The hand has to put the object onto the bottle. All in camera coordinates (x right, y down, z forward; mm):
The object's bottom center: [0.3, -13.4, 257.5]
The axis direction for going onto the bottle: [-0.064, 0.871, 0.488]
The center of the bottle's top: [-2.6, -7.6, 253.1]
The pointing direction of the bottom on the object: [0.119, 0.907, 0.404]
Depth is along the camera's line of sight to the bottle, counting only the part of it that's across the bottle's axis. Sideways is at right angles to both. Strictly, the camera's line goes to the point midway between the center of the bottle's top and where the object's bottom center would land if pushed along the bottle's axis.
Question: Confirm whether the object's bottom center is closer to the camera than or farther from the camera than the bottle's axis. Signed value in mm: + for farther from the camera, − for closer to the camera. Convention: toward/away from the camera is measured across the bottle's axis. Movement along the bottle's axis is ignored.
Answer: 6.7

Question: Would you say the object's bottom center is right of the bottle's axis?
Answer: yes

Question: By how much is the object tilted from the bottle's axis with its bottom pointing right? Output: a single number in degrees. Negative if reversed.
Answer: 11

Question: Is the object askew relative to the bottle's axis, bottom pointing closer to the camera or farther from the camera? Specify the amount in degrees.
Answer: 5° closer
